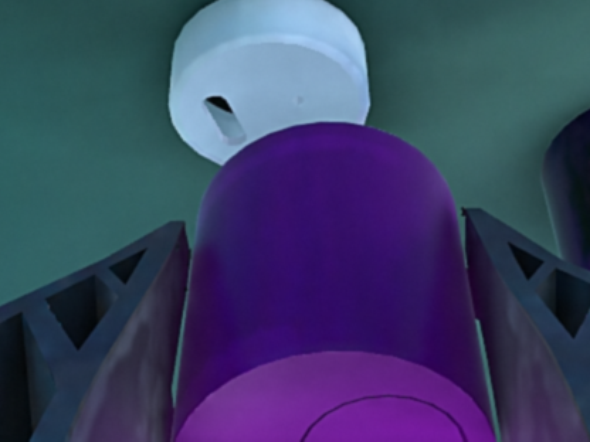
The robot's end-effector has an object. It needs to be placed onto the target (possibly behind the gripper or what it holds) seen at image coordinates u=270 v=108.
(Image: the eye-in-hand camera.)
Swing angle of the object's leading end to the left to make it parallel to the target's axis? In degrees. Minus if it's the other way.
1.4
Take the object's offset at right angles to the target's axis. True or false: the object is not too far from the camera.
False
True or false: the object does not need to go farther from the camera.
True
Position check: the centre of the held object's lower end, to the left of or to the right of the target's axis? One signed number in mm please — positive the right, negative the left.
5.8
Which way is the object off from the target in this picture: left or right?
right
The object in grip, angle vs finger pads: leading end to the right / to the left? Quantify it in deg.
Left, 0.6°
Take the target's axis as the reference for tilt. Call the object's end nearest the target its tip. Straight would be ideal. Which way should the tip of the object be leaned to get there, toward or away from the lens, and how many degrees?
Toward the lens, 10.9°
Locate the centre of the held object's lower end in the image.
(327, 226)
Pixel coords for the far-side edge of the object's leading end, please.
(328, 323)
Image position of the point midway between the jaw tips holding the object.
(330, 292)
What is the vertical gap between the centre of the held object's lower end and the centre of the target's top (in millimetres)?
15.1 mm
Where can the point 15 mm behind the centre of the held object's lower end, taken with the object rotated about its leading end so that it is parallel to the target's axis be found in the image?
(334, 353)
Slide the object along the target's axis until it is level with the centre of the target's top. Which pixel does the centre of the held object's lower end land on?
(321, 120)
